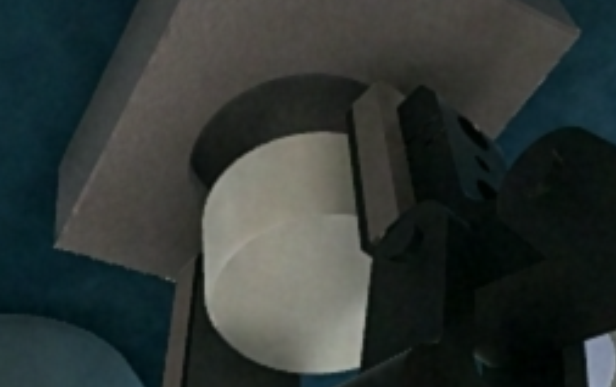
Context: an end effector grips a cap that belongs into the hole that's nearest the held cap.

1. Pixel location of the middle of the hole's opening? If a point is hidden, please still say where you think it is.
[303, 171]

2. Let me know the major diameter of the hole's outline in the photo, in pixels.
229

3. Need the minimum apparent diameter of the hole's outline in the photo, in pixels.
178

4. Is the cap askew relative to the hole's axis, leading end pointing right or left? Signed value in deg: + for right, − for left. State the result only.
3.1

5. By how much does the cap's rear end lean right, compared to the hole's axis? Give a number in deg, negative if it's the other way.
-3.1

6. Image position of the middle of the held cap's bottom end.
[314, 222]

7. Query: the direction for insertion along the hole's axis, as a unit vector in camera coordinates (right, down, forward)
[-0.14, -0.68, 0.71]

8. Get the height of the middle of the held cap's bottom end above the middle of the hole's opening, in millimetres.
11

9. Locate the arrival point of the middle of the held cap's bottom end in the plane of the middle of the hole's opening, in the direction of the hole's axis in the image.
[305, 181]

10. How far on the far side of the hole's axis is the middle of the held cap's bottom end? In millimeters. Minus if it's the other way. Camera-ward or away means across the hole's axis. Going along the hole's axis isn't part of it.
2

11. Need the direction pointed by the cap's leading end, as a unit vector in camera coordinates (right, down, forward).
[-0.09, -0.69, 0.72]

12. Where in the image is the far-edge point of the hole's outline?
[321, 251]
